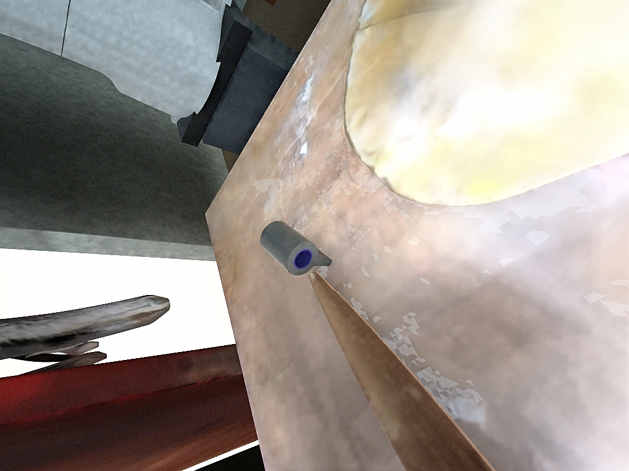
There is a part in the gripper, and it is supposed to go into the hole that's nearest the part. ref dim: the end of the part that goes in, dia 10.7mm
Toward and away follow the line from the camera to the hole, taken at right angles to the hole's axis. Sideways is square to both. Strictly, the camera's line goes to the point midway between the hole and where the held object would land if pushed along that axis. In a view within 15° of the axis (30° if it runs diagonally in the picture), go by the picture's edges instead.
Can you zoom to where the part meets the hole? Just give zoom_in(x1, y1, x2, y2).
zoom_in(250, 220, 350, 320)
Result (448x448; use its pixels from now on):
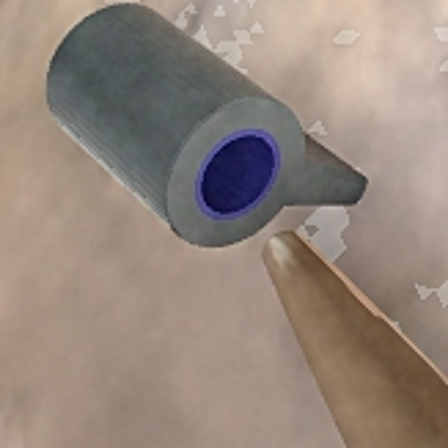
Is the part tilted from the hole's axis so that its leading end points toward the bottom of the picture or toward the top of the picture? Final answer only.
up
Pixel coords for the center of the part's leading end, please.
[279, 242]
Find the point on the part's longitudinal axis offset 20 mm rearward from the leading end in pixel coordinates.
[349, 344]
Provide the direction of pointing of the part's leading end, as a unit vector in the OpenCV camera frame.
[-0.45, -0.55, 0.70]
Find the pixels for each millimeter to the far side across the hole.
4.9
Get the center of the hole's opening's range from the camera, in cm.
19.5 cm
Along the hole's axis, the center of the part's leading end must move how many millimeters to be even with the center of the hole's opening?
12.1 mm
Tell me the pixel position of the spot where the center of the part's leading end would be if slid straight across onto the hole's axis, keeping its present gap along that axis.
[287, 215]
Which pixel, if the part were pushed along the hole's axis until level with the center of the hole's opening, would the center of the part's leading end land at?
[230, 200]
